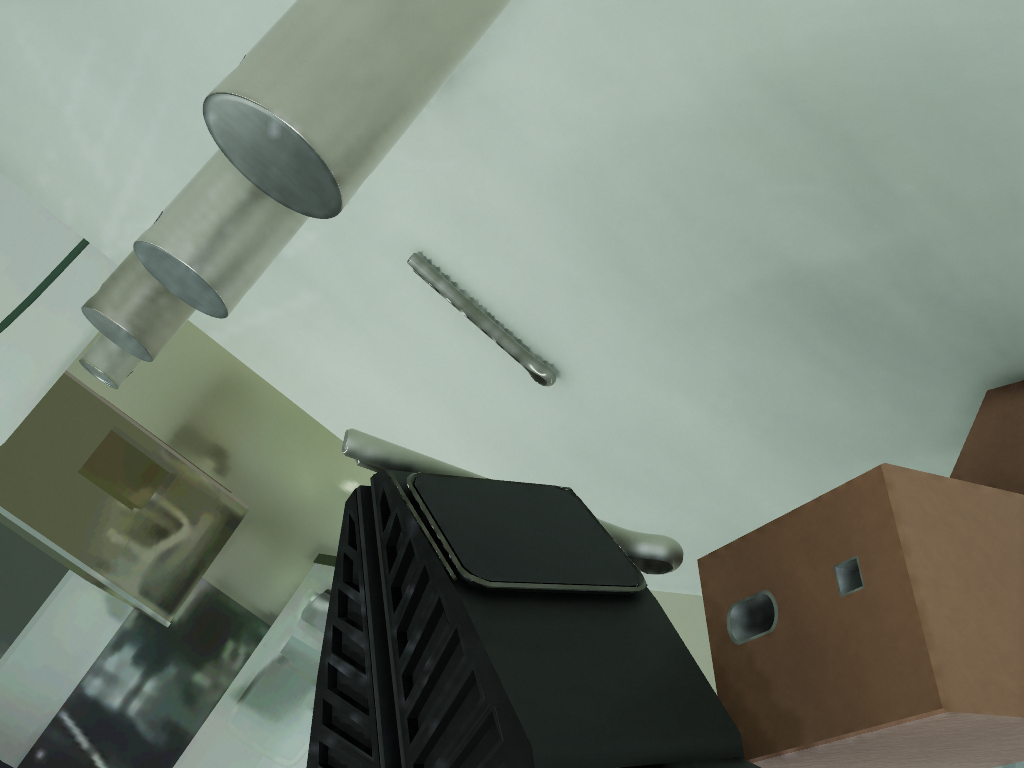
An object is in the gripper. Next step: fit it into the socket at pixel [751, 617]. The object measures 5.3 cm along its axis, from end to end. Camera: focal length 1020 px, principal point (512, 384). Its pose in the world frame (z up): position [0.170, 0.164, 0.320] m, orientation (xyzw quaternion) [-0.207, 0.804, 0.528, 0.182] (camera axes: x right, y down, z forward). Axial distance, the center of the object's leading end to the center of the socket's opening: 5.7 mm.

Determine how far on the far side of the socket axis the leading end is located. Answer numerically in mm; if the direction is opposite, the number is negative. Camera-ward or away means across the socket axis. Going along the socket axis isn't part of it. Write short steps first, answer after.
Leading end at (677, 562), socket at (751, 617)
Gap along the axis ≈ 5.7 mm
Pushed straight in, it lands at (708, 567)
Its miss has a component of 48.2 px further from the camera
Scale that way ≈ 4.64 px/mm
Offset = 48.2 / 4.64 = 10.4 mm
Answer: 10.4

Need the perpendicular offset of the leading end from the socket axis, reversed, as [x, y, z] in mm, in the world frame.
[-6.9, -8.1, 5.7]

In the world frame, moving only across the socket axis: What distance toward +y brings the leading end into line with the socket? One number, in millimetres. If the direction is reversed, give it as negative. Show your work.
Move toward the bottom of the picture ≈ 6.2 mm, along [-0.41, 0.21, 0.89]
Move further from the camera ≈ -10.4 mm, along [0.42, 0.91, -0.02]
y: 6.2 × 0.21 + -10.4 × 0.91 = -8.2 mm
Answer: -8.2

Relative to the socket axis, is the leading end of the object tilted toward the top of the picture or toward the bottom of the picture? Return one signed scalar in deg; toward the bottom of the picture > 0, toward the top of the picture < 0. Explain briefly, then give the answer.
Leading end at (677, 562)
50 mm back along its center line: (366, 451)
If it were straight, that would be at (352, 514)
The difference has a component of 64.7 px toward the top of the picture
At about 8.07 px/mm, that's 64.7 / 8.07 = 8.0 mm
Its back end leans asin(8.0 / 50) = 9° that way, so its leading end points toward the bottom of the picture
Answer: 9

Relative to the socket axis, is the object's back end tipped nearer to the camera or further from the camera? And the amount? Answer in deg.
1° further

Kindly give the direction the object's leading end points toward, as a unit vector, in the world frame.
[-0.87, 0.38, -0.31]

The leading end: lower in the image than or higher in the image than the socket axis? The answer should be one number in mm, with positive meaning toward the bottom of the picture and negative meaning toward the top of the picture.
-6.2
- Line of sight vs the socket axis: 49°
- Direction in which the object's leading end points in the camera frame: [0.85, 0.35, 0.40]
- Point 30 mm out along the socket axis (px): (566, 594)
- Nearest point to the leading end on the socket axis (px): (719, 613)
